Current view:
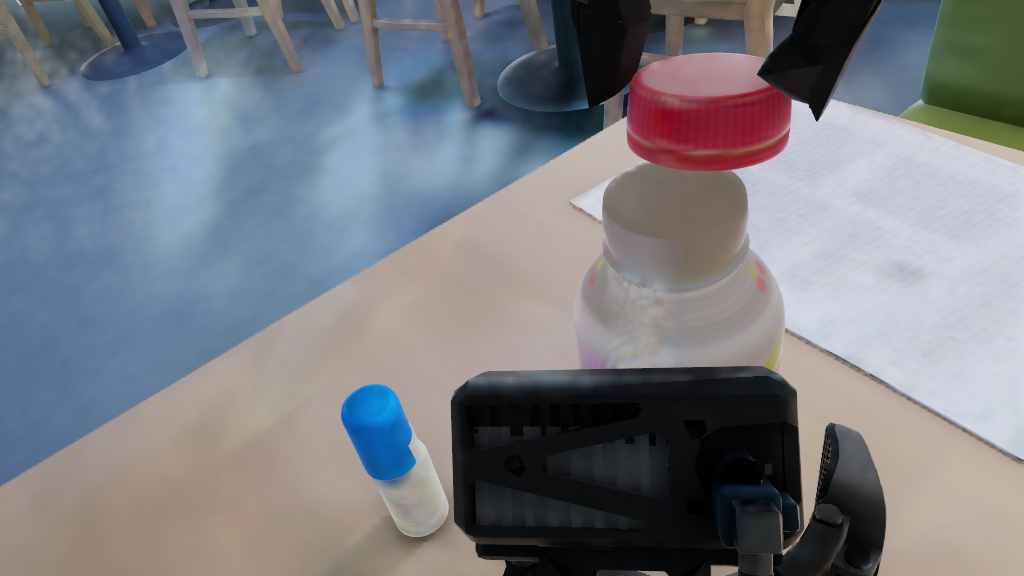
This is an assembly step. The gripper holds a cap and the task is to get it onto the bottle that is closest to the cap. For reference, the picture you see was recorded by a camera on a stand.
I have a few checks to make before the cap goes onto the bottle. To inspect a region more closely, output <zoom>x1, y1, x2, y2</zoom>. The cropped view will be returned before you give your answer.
<zoom>570, 0, 970, 400</zoom>
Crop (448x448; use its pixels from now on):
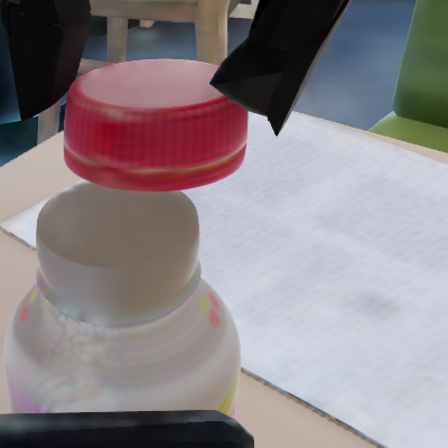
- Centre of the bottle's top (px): [115, 218]
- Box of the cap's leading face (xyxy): [63, 124, 244, 192]
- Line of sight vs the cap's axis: 68°
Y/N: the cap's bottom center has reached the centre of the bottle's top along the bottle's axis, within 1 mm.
No
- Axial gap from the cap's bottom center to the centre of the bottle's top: 8.9 mm
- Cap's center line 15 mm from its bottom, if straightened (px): [152, 97]
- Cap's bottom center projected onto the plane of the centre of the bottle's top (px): [151, 187]
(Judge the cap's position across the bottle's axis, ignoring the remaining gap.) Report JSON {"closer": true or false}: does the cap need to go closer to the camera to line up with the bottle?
{"closer": true}
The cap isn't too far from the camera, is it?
Yes, it is.
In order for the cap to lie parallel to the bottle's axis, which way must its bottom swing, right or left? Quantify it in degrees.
Right, 2°
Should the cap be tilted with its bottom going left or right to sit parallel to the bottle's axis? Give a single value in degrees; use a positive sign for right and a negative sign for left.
+2
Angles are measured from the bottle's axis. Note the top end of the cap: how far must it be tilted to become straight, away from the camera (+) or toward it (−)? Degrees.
-9°
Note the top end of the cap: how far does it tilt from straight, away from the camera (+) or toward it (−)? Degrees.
9°
